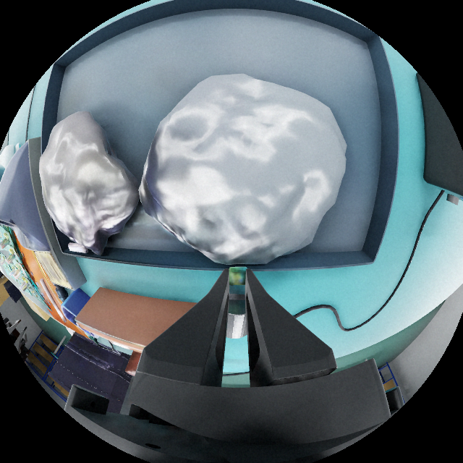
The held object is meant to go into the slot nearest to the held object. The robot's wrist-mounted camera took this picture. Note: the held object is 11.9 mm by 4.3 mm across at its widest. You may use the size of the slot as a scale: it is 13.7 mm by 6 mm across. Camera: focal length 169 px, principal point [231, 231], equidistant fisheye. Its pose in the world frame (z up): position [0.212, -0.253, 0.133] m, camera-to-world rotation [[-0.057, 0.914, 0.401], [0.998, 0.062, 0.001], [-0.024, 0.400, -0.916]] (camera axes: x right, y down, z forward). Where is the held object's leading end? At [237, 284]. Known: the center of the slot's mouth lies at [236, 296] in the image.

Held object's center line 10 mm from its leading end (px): [238, 272]
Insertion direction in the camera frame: [-0.06, 0.91, 0.40]
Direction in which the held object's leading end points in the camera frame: [-0.04, 0.91, 0.41]
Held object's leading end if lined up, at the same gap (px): [238, 283]
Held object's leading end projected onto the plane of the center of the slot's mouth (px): [235, 297]
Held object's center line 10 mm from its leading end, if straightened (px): [238, 272]

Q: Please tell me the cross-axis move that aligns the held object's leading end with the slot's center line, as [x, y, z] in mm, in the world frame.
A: [0.0, 0.5, -0.9]

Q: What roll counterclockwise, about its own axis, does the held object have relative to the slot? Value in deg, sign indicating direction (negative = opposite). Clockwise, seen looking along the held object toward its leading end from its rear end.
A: +5

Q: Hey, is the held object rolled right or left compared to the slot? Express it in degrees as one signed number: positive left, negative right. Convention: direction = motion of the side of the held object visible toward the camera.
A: -5

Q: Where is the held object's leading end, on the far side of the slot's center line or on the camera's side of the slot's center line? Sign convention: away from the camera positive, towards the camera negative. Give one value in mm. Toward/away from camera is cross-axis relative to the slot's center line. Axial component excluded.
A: -0.9

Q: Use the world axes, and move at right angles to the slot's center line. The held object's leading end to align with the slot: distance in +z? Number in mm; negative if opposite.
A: -0.9

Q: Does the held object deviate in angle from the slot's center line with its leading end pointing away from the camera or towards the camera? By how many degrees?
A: 0 degrees
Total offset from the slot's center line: 1.0 mm
